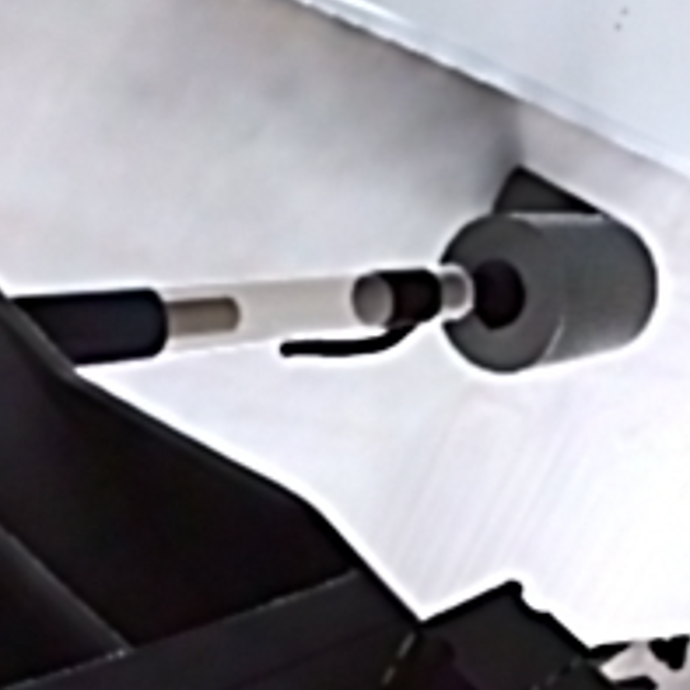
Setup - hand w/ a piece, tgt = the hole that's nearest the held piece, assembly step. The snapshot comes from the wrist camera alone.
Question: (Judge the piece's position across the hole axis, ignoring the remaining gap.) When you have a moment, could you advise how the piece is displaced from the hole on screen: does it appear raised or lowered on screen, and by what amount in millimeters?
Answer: Raised, 1.6 mm
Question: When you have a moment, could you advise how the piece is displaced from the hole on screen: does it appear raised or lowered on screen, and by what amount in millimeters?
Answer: Raised, 1.6 mm
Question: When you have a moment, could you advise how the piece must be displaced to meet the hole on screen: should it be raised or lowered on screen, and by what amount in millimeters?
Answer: Lowered, 1.6 mm
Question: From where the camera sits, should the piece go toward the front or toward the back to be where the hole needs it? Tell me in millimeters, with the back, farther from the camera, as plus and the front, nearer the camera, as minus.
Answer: -2.6 mm
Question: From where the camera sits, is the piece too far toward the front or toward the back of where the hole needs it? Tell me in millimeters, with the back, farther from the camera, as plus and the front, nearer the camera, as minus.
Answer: +2.6 mm
